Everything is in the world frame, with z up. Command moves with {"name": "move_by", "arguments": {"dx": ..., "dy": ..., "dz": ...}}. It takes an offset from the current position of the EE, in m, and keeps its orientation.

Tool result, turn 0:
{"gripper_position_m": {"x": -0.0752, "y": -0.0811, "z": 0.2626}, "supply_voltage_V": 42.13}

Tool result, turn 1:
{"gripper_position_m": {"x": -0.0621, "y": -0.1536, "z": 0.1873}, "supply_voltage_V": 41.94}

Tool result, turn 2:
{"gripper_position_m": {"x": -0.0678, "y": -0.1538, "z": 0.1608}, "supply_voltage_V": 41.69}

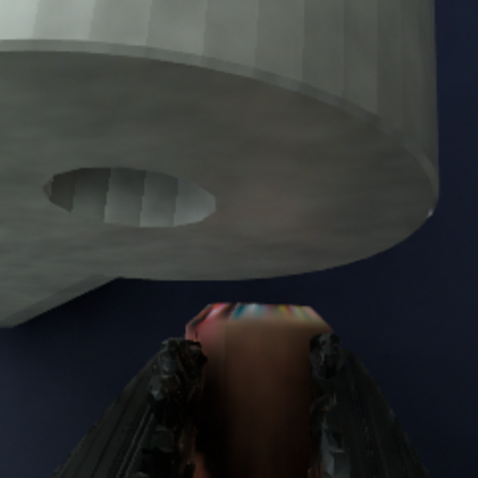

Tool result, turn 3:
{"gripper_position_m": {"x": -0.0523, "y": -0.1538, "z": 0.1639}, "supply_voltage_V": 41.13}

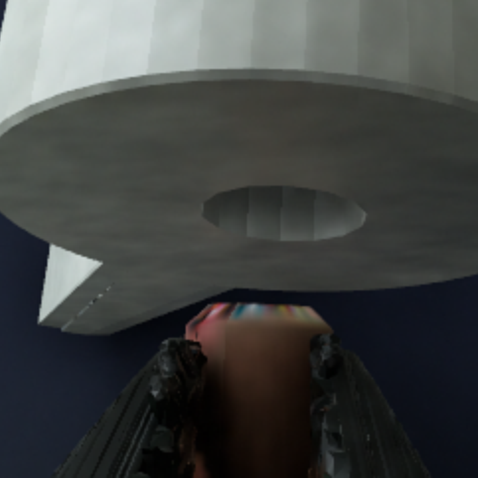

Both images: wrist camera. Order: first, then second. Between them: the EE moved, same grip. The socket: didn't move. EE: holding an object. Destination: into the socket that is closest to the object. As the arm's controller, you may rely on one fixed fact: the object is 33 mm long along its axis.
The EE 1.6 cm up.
{"name": "move_by", "arguments": {"dx": 0.0000, "dy": 0.0000, "dz": 0.0160}}
